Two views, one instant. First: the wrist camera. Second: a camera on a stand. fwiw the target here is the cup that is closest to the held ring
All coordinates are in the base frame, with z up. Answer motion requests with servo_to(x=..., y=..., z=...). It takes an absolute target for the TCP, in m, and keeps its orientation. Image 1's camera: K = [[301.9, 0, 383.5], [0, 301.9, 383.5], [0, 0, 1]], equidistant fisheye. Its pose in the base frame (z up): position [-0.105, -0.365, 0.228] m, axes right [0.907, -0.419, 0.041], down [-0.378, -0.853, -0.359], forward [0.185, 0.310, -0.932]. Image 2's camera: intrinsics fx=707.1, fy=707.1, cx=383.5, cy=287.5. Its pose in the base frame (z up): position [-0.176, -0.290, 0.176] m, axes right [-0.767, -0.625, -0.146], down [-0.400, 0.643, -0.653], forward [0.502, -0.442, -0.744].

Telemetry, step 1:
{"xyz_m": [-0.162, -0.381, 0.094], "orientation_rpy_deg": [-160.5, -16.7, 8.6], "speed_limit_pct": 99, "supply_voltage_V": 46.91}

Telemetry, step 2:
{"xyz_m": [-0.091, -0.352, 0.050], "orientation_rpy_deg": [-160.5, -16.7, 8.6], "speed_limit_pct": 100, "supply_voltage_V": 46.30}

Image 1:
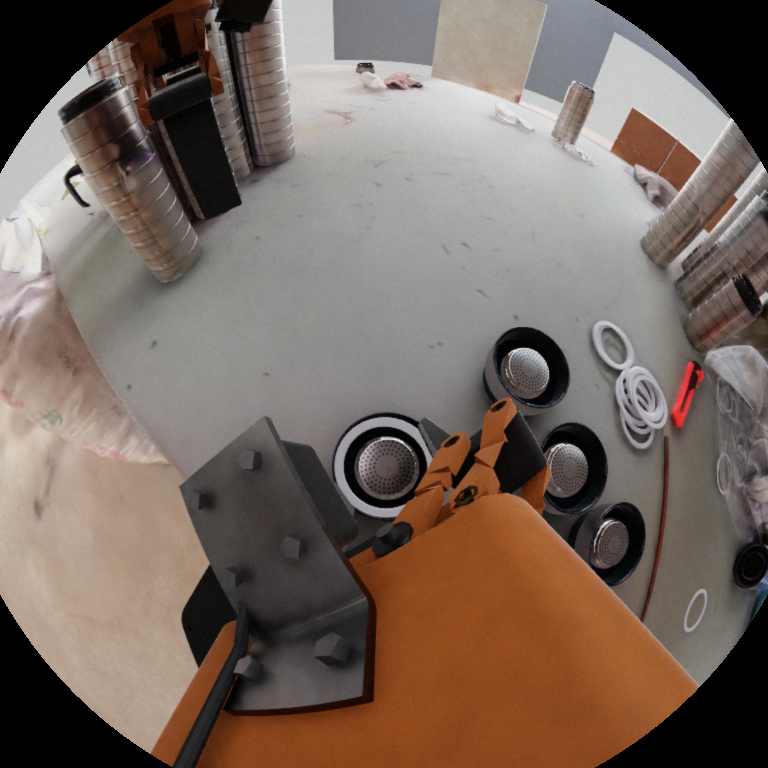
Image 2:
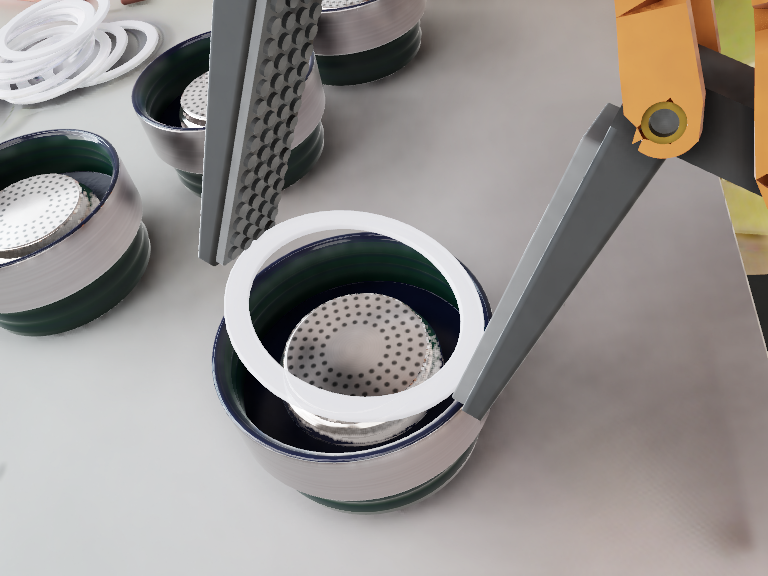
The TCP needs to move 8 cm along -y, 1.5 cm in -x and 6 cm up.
servo_to(x=-0.106, y=-0.432, z=0.110)
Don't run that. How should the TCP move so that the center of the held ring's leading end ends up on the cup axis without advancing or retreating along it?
servo_to(x=-0.088, y=-0.351, z=0.050)
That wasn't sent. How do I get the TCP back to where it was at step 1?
servo_to(x=-0.162, y=-0.381, z=0.094)
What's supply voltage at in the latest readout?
46.30 V
